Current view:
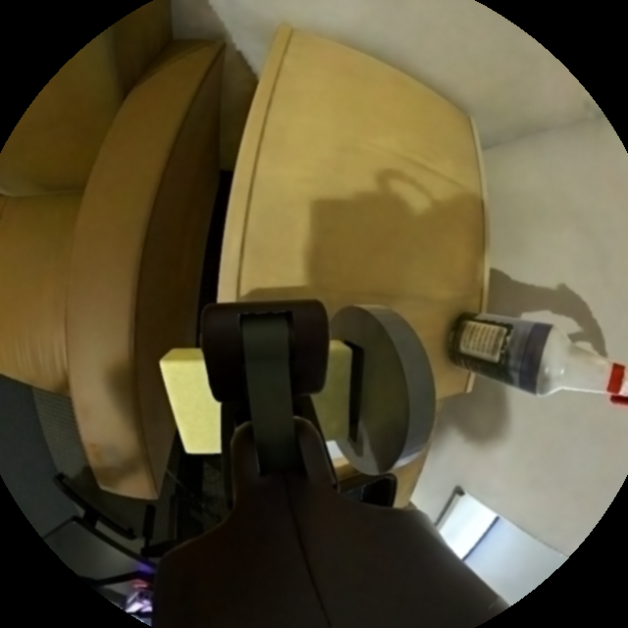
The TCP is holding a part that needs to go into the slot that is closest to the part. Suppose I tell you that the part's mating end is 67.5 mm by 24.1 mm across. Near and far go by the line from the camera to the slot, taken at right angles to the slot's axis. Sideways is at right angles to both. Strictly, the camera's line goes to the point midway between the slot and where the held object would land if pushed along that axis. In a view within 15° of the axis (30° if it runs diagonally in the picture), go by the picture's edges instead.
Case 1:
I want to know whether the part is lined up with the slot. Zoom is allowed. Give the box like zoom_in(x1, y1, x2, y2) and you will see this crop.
zoom_in(160, 240, 450, 530)
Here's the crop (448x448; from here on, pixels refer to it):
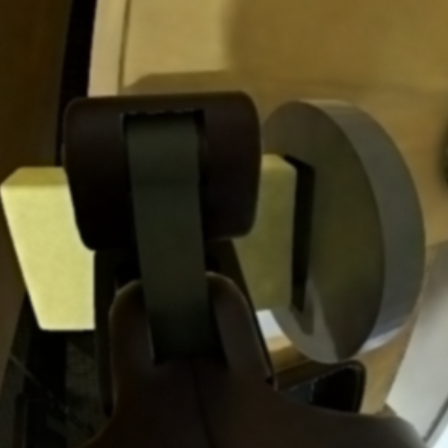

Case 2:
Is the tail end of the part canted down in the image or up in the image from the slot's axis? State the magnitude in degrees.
Up, 1.0 deg

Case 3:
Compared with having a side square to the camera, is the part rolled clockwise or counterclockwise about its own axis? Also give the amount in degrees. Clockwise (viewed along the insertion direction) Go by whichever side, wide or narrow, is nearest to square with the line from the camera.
Clockwise, 28.5 deg

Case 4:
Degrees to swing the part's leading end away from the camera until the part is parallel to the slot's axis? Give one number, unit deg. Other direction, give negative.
+5.6

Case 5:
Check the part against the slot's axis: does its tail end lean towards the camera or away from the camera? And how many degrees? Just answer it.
Away, 5.6 deg

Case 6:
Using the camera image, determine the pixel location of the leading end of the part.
(286, 232)

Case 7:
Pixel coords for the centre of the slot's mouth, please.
(293, 235)

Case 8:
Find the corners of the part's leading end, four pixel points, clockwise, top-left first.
(278, 154), (299, 168), (292, 306), (275, 280)

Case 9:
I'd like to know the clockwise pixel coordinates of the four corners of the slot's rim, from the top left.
(283, 152), (315, 167), (302, 315), (276, 286)

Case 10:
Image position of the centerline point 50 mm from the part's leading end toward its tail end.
(172, 246)

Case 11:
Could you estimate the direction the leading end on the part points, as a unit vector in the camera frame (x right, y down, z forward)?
[0.97, -0.05, 0.25]

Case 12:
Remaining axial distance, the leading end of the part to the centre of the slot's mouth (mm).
5 mm

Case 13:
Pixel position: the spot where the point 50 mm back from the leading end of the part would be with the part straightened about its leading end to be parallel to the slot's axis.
(173, 248)

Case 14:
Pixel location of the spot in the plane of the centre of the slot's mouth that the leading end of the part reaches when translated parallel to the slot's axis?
(295, 230)

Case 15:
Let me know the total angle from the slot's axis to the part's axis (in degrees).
5.7 deg
